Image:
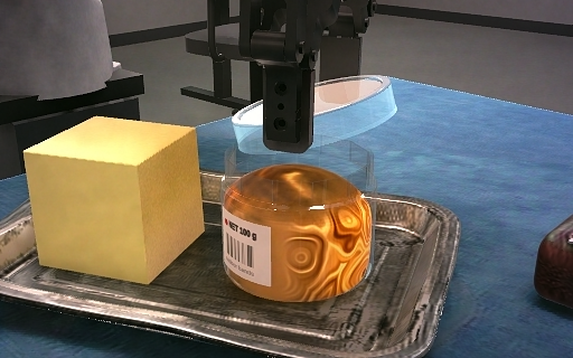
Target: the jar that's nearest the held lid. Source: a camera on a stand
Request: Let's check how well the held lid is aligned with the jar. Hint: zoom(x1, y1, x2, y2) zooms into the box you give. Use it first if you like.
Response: zoom(200, 10, 480, 290)
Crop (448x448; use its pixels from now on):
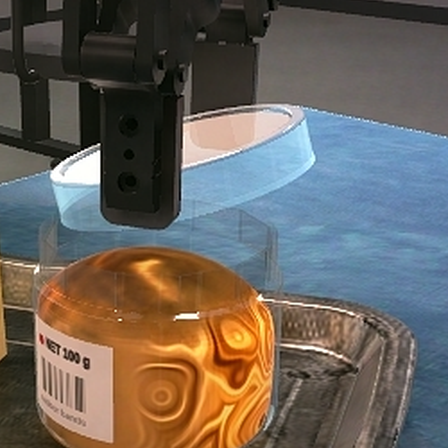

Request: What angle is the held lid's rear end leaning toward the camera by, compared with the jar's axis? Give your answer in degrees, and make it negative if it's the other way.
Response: -4

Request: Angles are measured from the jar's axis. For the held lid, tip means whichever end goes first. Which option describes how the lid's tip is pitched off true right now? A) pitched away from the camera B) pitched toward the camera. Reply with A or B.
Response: B

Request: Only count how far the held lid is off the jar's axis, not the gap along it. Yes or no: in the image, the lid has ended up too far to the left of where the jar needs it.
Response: No

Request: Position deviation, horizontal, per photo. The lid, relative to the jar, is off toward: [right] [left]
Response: Right

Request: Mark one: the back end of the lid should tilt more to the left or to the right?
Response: right

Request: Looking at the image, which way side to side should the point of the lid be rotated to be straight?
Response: Left
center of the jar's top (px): [158, 233]
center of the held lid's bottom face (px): [186, 185]
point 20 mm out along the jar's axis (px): [159, 174]
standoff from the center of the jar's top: 17 mm
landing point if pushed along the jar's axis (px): [185, 236]
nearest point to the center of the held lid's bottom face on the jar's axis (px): [159, 183]
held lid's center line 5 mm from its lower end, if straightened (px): [186, 170]
